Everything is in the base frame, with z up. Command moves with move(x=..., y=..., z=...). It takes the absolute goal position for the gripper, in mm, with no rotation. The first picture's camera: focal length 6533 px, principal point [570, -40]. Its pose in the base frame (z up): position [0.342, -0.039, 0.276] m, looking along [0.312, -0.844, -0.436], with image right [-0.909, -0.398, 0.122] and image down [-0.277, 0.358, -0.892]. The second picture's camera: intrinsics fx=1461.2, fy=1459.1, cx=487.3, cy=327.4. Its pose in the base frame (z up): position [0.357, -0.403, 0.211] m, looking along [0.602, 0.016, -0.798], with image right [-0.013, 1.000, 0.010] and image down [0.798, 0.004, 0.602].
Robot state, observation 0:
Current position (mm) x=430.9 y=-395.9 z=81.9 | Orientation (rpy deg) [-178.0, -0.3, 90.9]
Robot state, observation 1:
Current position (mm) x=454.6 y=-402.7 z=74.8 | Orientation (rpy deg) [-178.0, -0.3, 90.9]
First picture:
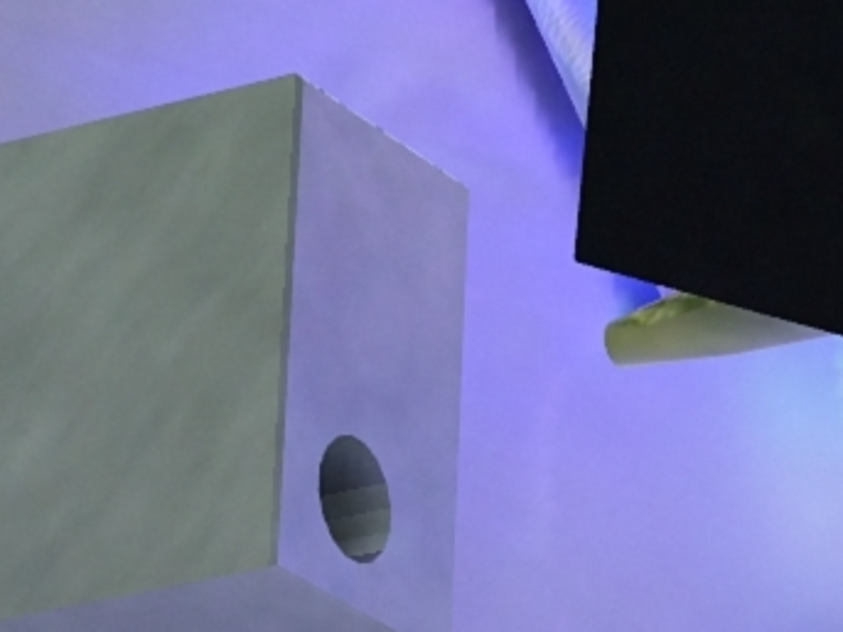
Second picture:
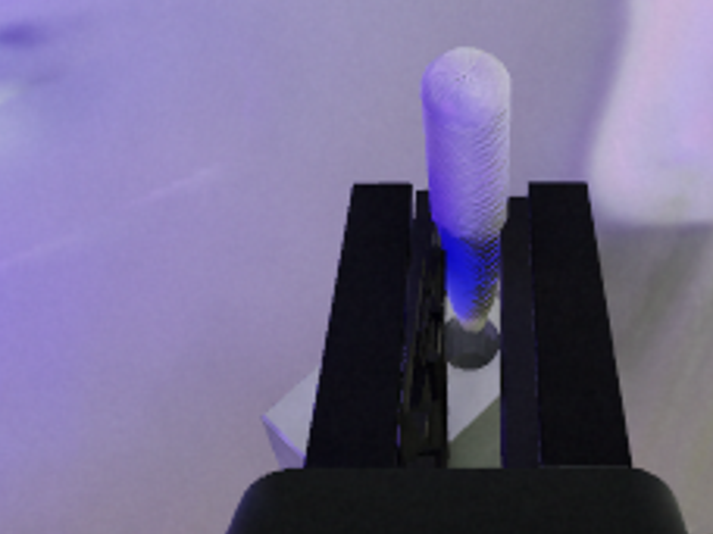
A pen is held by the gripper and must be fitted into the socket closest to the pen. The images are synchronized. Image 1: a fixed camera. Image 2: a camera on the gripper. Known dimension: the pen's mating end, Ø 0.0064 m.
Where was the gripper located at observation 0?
x=430.9 y=-395.9 z=81.9

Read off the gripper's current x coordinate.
454.6

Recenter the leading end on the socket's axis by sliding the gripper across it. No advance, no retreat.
move(x=451.0, y=-403.1, z=68.6)
